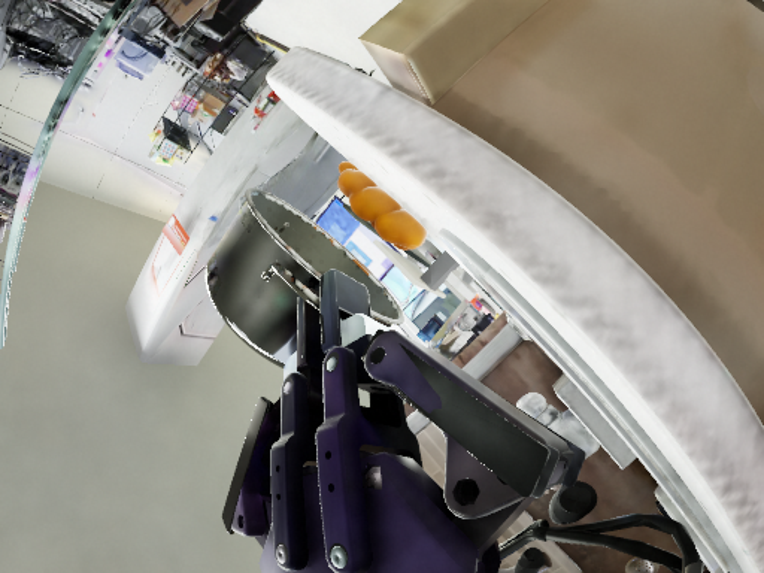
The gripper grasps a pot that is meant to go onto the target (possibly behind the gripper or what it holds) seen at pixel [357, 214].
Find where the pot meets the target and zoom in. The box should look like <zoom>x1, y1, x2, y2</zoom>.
<zoom>250, 150, 480, 380</zoom>
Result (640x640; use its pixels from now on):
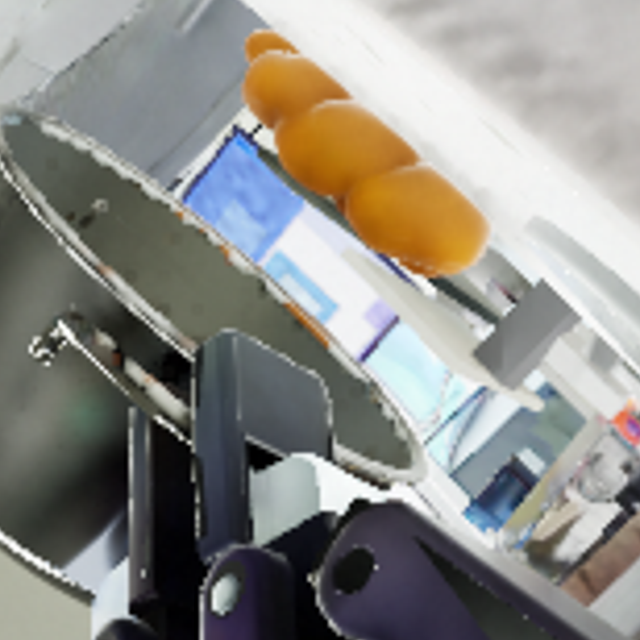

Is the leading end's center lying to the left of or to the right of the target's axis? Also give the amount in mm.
Right, 1.6 mm

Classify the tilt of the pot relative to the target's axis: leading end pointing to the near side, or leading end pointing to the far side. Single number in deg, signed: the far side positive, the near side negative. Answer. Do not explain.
2.8

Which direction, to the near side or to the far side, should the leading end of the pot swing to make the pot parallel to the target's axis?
Near side

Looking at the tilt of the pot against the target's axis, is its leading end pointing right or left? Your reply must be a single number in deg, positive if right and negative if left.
-0.6
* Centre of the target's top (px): x=298, y=177
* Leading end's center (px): x=218, y=279
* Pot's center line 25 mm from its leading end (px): x=152, y=359
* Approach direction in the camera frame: [0.67, -0.72, -0.20]
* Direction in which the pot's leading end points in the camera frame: [0.66, -0.73, -0.15]
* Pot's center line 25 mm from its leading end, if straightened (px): x=152, y=357
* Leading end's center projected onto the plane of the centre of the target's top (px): x=303, y=182
